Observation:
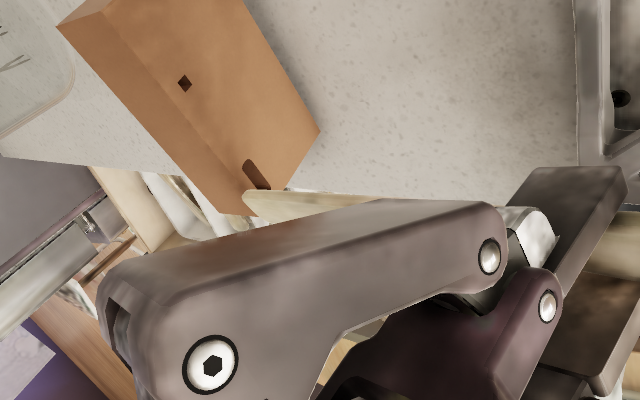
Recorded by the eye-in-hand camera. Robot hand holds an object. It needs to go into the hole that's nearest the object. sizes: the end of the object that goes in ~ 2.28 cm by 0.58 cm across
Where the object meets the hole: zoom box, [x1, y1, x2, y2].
[180, 120, 370, 310]
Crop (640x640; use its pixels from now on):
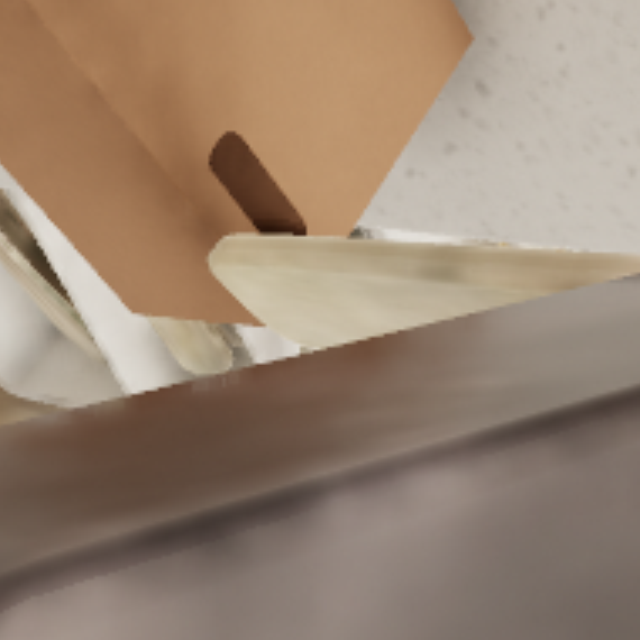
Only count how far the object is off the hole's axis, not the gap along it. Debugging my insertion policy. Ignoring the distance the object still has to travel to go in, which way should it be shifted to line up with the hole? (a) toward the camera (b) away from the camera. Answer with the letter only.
b
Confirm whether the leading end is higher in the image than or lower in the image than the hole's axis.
lower
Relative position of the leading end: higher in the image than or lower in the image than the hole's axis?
lower
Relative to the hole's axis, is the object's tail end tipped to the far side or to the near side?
near side
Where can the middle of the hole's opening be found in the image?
(259, 197)
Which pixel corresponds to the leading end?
(246, 288)
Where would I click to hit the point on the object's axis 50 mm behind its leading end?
(427, 307)
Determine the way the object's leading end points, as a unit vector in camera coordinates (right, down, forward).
[-0.58, -0.04, 0.81]
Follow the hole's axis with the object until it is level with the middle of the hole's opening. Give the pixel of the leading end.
(218, 286)
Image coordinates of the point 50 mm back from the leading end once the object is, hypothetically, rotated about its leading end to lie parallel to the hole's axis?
(503, 308)
